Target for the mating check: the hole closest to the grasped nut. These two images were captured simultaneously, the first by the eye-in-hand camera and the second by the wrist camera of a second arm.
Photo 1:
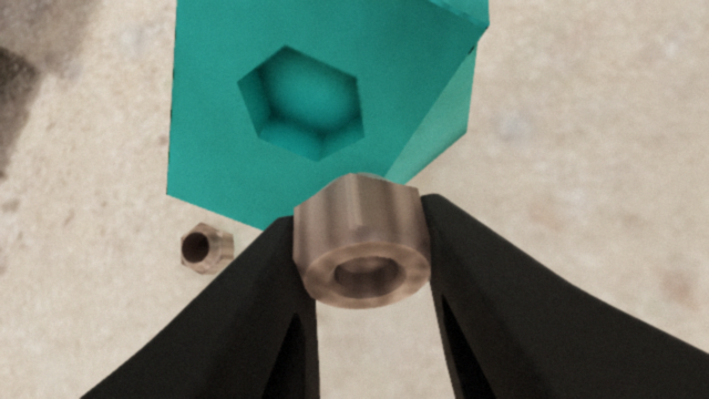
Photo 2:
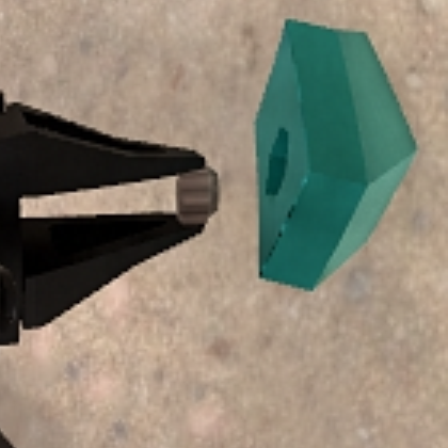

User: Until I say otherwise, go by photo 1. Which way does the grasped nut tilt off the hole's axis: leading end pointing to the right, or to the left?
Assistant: left
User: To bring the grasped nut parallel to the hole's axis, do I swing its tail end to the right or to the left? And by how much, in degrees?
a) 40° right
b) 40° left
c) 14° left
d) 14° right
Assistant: c
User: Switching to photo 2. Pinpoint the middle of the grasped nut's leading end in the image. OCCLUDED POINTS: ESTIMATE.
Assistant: (217, 191)
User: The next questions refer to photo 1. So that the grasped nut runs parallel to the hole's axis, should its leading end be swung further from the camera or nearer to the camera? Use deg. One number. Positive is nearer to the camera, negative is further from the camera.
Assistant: +5
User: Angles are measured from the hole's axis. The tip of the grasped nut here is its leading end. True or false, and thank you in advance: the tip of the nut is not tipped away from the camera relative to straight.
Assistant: False
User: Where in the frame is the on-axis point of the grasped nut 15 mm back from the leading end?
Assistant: (366, 276)
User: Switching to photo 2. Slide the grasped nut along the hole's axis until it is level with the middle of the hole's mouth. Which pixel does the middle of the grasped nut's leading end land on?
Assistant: (265, 203)
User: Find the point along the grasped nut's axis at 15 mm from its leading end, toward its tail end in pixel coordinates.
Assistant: (179, 193)
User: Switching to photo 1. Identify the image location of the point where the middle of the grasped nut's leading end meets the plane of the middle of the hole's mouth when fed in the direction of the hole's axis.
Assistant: (375, 125)
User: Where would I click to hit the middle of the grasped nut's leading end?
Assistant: (357, 199)
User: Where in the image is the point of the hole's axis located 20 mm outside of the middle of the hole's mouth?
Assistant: (271, 180)
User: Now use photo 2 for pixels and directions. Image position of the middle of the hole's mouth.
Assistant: (277, 164)
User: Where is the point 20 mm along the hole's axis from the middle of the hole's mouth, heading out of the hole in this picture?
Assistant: (228, 153)
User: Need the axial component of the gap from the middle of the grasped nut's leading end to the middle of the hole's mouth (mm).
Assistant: 20.1 mm
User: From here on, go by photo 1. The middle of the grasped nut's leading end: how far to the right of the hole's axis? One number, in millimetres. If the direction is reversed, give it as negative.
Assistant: +14.8
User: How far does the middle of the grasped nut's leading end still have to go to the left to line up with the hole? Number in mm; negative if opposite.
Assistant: +14.8
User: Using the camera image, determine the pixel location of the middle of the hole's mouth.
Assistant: (302, 110)
